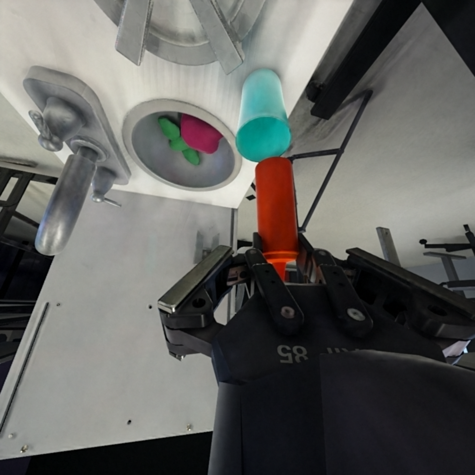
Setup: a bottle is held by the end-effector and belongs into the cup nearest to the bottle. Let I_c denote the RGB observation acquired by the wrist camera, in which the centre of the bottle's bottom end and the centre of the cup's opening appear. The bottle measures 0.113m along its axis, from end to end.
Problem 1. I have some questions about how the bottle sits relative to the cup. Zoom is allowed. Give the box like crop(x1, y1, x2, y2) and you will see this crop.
crop(100, 80, 360, 340)
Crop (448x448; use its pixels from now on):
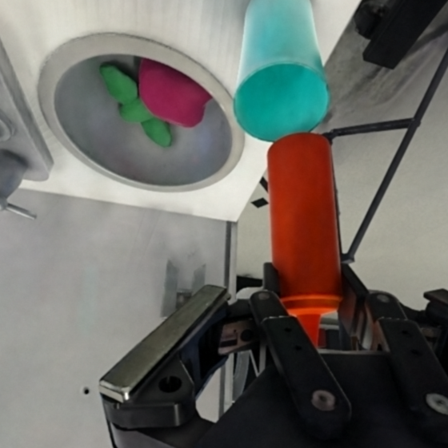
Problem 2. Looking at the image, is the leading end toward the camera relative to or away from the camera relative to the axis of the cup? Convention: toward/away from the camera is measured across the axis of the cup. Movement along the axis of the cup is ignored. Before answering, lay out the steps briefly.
Leading end at (297, 151), cup at (280, 108)
Gap along the axis ≈ 6.2 mm
Pushed straight in, it lands at (297, 142)
Its miss has a component of 36.4 px away from the camera
Scale that way ≈ 1.42 px/mm
Offset = 36.4 / 1.42 = 25.6 mm
So: away
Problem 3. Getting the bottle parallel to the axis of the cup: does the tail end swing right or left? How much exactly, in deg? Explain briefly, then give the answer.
Leading end at (297, 151)
50 mm back along its center line: (302, 233)
If it were straight, that would be at (301, 229)
The difference has a component of 1.5 px right
At about 1.94 px/mm, that's 1.5 / 1.94 = 0.8 mm
Its tail end leans asin(0.8 / 50) = 1° that way, so its leading end points left
So: left, 1°
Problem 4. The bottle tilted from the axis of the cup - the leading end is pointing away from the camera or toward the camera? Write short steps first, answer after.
If it were straight, the bottle would be seen about 49° from end-on
It's seen about 56° from end-on
Its tail end leans 56 - 49 = 7° away from the camera, so its leading end points toward the camera
So: toward
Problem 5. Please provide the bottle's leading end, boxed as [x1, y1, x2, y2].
[266, 130, 330, 168]
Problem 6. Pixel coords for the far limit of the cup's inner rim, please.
(282, 141)
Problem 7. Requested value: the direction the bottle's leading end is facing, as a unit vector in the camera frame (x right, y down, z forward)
[-0.01, -0.97, 0.23]
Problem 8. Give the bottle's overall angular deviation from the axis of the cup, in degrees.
7°
